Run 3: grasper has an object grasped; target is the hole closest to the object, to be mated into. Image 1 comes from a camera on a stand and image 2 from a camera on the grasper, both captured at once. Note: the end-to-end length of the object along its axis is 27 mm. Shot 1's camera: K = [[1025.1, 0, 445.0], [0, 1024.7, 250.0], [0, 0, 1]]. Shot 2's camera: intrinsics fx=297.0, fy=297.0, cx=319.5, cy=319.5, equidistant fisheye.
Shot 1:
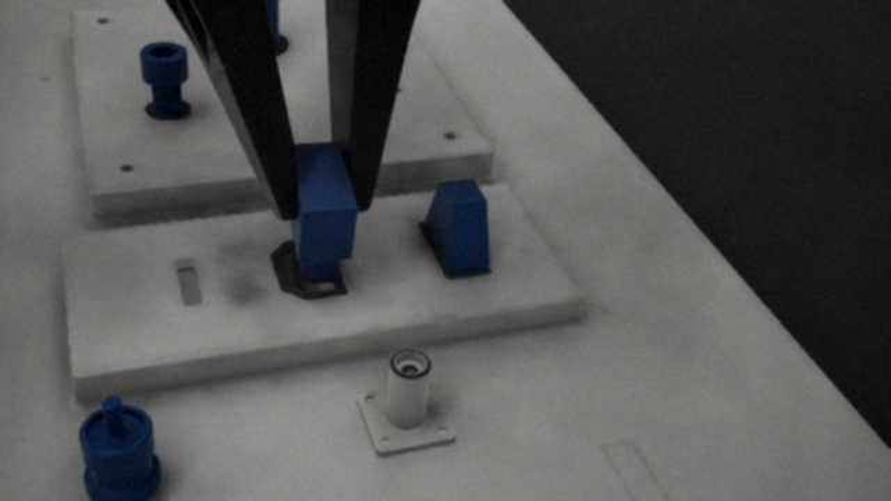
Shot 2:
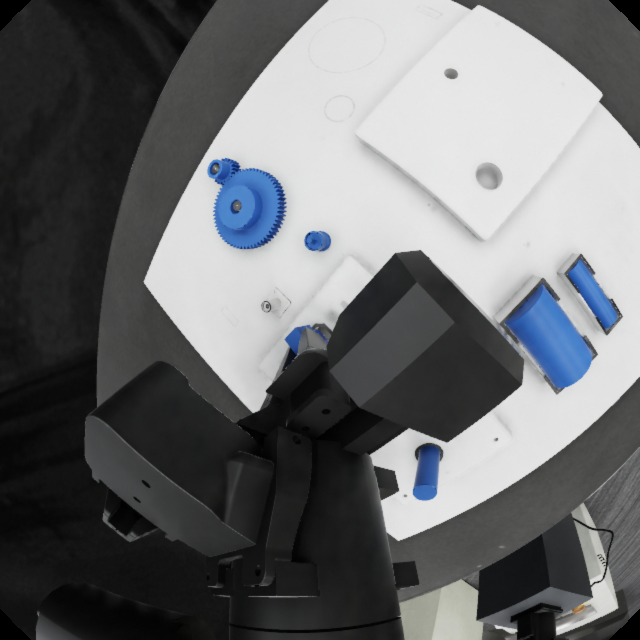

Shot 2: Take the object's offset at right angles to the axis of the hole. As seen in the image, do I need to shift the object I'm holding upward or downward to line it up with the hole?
upward
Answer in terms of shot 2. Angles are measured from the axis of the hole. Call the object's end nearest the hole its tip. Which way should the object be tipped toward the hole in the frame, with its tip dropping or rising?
rising
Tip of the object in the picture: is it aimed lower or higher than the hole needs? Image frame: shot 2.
lower
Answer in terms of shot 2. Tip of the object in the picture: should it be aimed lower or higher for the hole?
higher
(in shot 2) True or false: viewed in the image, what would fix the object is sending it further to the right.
True
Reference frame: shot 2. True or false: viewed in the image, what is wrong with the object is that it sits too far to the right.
False
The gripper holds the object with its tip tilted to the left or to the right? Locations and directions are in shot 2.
The tip is tilted to the right.
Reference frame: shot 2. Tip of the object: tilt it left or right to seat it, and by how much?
Left by 8°
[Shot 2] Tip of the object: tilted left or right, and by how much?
Right by 8°
